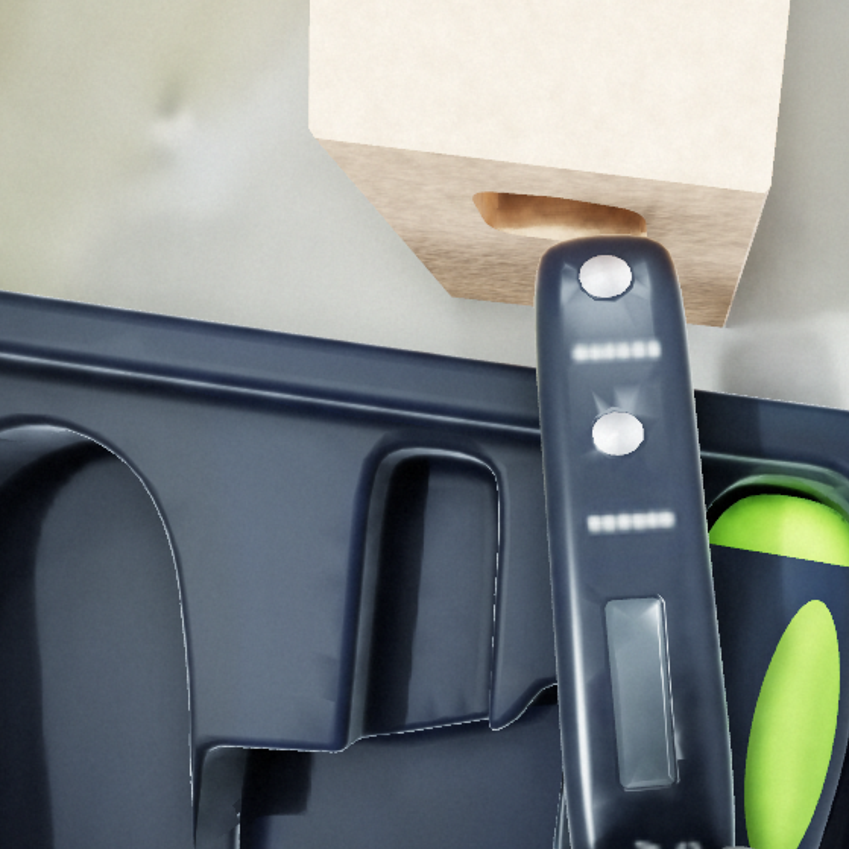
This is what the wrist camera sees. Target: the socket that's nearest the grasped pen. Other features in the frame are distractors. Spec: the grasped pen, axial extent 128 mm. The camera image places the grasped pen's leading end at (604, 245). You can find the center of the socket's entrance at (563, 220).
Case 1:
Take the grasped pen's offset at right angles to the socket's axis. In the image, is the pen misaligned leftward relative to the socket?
No
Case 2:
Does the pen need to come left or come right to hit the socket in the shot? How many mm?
Left, 4.3 mm
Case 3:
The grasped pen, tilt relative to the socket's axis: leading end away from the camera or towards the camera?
Away
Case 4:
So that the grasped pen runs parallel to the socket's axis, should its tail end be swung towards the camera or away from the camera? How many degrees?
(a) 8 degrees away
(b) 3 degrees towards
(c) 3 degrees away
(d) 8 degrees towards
a
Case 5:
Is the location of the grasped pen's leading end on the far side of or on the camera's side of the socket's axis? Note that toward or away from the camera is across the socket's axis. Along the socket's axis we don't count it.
Camera's side
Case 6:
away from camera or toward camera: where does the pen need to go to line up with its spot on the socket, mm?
away from camera, 4.7 mm
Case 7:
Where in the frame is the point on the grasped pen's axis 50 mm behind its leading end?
(645, 736)
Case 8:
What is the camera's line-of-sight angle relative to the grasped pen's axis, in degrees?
67 degrees
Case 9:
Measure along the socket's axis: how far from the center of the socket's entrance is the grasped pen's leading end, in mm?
3.1 mm
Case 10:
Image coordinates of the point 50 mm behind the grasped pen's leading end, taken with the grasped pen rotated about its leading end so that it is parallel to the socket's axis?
(570, 728)
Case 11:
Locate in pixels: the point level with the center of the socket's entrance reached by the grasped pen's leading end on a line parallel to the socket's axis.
(606, 212)
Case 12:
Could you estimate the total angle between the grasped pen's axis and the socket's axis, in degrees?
12 degrees
